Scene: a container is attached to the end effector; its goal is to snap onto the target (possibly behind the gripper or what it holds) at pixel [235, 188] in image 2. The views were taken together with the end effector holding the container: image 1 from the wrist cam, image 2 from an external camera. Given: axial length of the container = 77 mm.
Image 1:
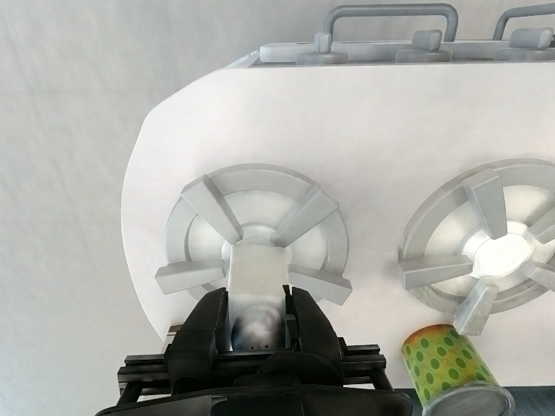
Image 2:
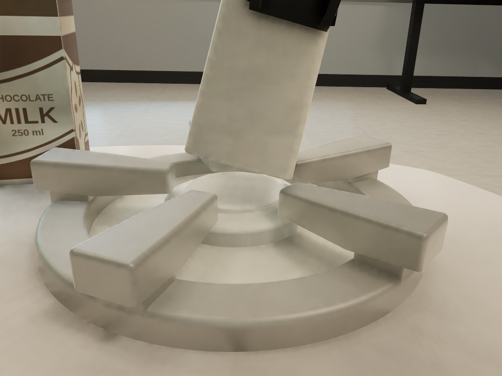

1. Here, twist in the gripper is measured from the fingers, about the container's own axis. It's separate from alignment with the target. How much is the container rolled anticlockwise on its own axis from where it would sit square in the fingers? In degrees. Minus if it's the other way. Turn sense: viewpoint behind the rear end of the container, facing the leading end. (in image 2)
-7

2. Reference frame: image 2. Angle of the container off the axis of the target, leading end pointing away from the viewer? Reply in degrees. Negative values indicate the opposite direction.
4

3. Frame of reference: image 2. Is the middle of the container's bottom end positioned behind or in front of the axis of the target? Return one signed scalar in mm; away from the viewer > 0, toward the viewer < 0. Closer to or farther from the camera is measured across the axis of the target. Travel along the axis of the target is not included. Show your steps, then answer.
Image 2: leading end at (244,149), target at (235,188)
Image 1: leading end at (256,269), target at (256,259)
Let g be the gap along the axis, d the offset away from image 2's camera, and s the offset to the right in image 2
s ≈ 3.1 mm
In image 2 it looks 13.2 mm out along the axis: 0.93 g + 0.37 d = 13.2
In image 1 it looks 0.5 mm across the axis (right is positive): -0.99 d - 0.11 s = 0.5
Solving: g = 14.5 mm, d = -0.8 mm
Final answer: -0.8

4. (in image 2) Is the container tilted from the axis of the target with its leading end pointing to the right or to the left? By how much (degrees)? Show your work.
Leading end at (244,149)
30 mm back along its center line: (266,62)
If it were straight, that would be at (245,59)
The difference has a component of 20.0 px to the right
At about 3.16 px/mm, that's 20.0 / 3.16 = 6.3 mm
Its rear end leans asin(6.3 / 30) = 12° that way, so its leading end points to the left
Final answer: 12° left

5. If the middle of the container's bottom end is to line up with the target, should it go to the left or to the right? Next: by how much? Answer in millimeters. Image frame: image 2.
3.1 mm left

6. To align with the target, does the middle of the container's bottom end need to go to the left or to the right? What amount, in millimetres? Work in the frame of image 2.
3.1 mm left
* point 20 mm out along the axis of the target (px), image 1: (255,278)
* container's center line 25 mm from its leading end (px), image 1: (256,289)
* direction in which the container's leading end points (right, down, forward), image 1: [-0.06, -0.27, 0.96]
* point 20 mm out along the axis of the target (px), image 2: (235,133)
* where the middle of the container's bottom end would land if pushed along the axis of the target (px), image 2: (243,189)
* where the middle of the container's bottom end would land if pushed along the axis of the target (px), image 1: (257,256)

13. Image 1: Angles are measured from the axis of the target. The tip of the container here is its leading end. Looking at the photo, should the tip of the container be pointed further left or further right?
It should be pointed further right.

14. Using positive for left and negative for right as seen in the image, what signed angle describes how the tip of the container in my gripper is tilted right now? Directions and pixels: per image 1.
2°
